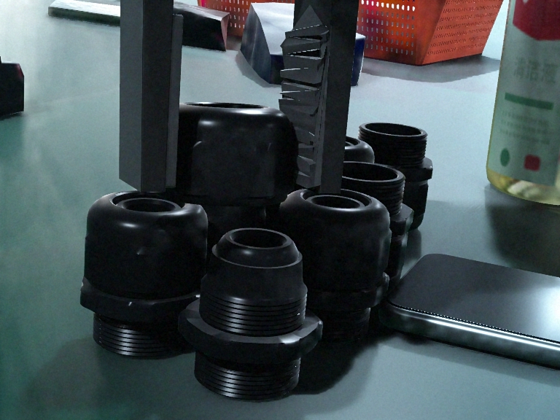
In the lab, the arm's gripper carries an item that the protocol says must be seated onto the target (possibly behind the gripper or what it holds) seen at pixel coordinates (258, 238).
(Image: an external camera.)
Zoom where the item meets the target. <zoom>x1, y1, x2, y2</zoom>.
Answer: <zoom>100, 30, 370, 300</zoom>
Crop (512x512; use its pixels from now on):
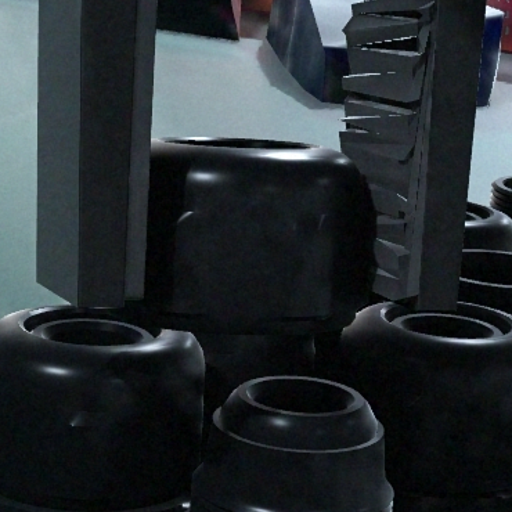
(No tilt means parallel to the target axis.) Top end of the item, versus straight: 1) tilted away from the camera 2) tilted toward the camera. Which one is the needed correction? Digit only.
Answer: 2
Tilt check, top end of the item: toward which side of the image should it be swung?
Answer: Right
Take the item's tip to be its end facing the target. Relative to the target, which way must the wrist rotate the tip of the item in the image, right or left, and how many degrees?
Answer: Left, 2 degrees
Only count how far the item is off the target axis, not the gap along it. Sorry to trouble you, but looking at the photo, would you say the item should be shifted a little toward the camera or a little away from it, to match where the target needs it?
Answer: away
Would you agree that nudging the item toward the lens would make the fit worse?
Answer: Yes
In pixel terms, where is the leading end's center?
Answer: (231, 315)
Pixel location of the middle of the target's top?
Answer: (300, 395)
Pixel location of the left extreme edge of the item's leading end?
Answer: (107, 310)
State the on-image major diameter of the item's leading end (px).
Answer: 249 px
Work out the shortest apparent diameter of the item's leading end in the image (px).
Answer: 37 px
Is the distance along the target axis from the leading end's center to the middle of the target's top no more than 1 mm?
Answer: no
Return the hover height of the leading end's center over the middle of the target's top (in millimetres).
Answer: 13.1 mm
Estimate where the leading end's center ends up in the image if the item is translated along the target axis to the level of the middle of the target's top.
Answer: (225, 396)
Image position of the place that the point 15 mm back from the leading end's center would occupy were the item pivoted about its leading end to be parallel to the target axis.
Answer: (238, 220)
